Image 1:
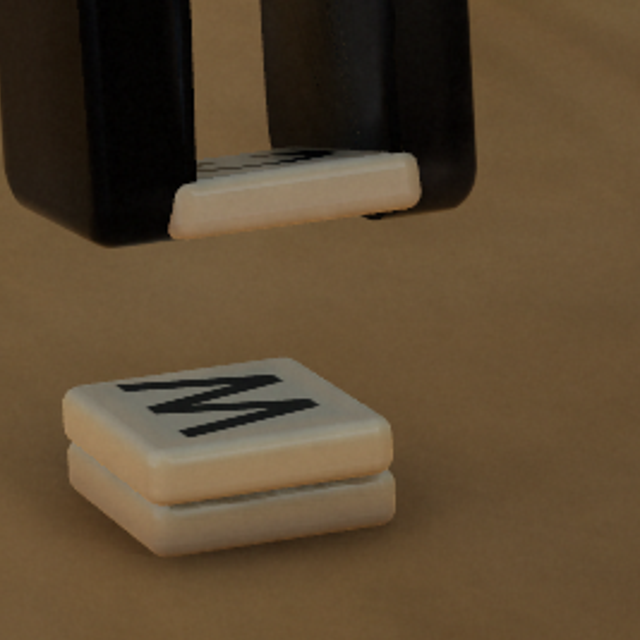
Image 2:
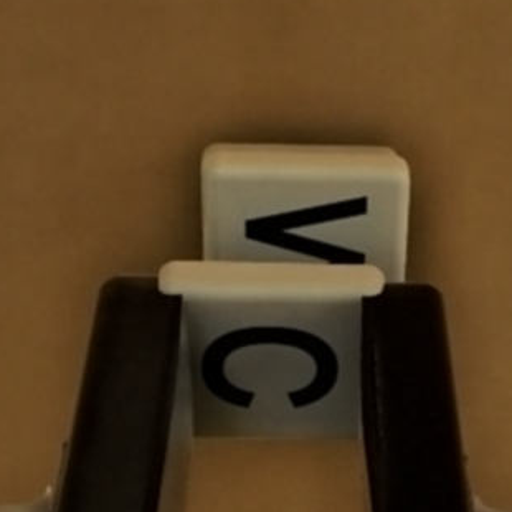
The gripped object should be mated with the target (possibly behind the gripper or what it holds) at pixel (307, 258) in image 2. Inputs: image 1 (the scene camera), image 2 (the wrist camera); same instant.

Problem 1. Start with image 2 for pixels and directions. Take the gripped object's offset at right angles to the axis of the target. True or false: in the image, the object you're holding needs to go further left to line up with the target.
False
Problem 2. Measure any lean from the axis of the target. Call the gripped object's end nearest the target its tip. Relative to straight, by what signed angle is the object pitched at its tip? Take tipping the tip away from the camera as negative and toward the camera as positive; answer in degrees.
+10.7°
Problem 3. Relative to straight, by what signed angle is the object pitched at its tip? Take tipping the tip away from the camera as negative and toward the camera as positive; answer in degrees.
+10.7°
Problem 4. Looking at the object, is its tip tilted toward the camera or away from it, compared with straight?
toward
